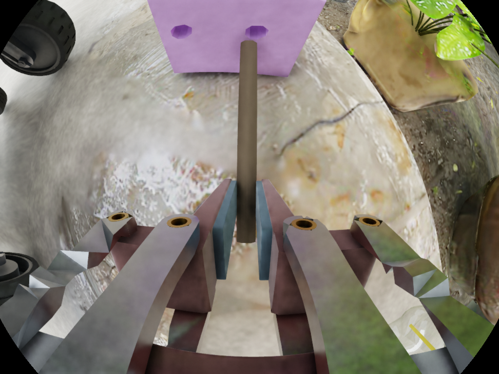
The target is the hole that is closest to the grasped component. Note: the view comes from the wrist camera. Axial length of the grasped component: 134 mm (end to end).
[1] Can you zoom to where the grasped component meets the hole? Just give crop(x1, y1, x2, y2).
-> crop(200, 0, 300, 100)
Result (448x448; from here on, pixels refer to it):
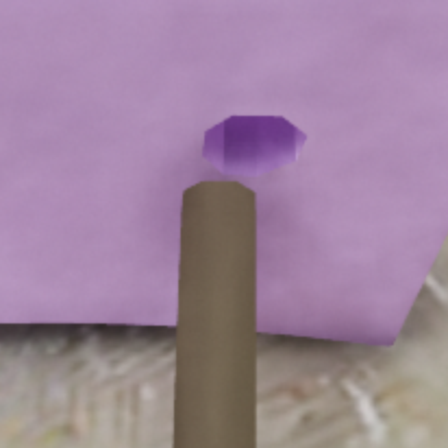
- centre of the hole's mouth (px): (254, 146)
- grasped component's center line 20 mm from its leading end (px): (216, 292)
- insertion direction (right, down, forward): [0.02, -1.00, 0.07]
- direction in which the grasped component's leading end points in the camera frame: [0.01, -1.00, 0.01]
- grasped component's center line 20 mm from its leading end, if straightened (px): (215, 287)
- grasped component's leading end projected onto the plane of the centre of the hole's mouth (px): (219, 145)
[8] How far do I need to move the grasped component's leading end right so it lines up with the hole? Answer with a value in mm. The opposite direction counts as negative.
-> 6
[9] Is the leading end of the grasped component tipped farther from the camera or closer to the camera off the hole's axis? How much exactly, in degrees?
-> 3.7° closer
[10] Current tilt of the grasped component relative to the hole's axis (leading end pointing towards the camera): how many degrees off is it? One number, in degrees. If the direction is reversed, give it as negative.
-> 3.7
